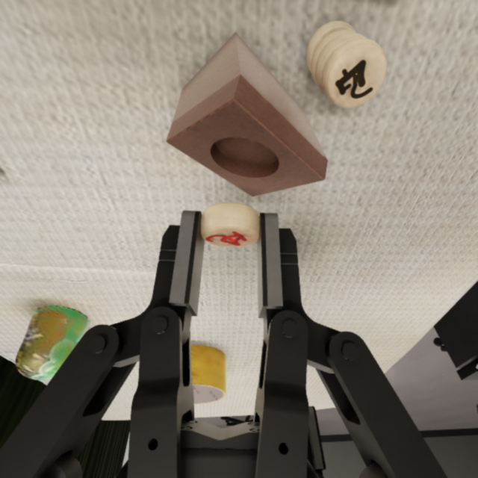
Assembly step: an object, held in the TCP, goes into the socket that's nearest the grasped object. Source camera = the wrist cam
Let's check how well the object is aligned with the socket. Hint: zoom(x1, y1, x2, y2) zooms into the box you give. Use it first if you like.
zoom(190, 90, 340, 240)
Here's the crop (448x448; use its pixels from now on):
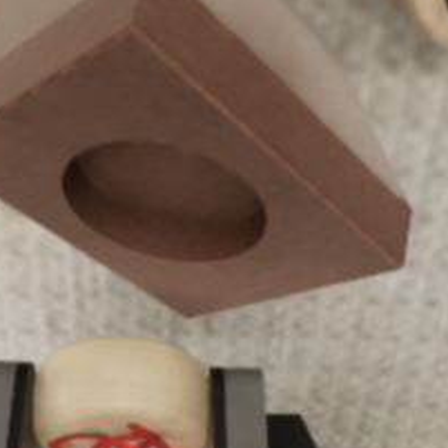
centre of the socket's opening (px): (163, 207)
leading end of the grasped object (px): (123, 371)
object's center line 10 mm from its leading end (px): (120, 436)
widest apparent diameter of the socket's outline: 210 px
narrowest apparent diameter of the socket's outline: 112 px
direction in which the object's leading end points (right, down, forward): [0.03, -0.93, 0.36]
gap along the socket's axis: 25 mm
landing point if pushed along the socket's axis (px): (160, 218)
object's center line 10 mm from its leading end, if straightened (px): (107, 437)

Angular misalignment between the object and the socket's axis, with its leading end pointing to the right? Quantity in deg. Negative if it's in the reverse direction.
-10

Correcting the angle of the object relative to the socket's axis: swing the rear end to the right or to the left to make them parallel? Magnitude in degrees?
left, 10°

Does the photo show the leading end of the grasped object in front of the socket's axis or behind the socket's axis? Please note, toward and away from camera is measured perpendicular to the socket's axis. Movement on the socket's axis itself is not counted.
behind

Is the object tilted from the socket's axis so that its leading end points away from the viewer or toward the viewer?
away

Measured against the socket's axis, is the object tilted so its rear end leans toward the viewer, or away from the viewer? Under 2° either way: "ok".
toward
